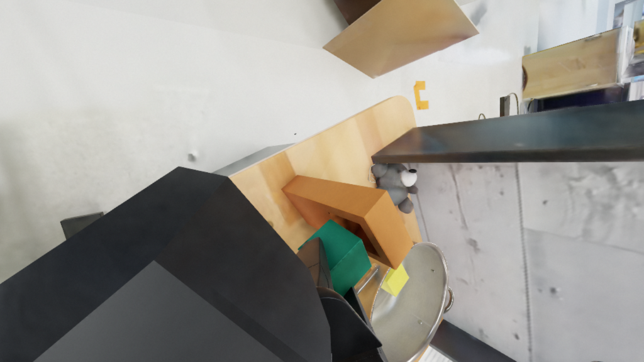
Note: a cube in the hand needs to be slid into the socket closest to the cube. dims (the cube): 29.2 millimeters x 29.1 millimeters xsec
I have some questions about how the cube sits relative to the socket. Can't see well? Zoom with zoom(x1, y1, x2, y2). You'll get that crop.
zoom(290, 180, 390, 280)
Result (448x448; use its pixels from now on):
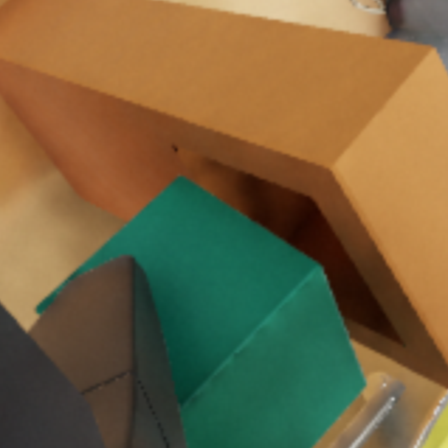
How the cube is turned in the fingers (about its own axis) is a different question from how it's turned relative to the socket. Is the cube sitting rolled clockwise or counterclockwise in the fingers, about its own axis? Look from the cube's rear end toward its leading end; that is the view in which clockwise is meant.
clockwise
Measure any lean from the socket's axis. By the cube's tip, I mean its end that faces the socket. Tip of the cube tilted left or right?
Right
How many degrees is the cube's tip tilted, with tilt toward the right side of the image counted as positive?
4°
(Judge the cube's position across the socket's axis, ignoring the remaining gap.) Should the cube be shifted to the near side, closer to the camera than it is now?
Yes
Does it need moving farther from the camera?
No.
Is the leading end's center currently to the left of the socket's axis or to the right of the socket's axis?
right
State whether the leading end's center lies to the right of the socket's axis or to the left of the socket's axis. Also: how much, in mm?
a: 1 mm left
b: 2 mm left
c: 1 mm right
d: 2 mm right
d
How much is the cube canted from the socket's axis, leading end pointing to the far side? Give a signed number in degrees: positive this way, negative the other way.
1
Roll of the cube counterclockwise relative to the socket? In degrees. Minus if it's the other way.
-11
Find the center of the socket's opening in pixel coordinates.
(283, 241)
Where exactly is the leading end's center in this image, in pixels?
(273, 276)
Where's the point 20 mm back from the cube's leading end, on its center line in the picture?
(177, 374)
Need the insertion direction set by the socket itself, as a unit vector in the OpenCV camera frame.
[0.67, -0.64, 0.37]
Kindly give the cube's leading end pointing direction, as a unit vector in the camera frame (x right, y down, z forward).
[0.72, -0.59, 0.36]
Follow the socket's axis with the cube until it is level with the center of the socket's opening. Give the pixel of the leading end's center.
(285, 261)
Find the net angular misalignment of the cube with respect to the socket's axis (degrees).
4°
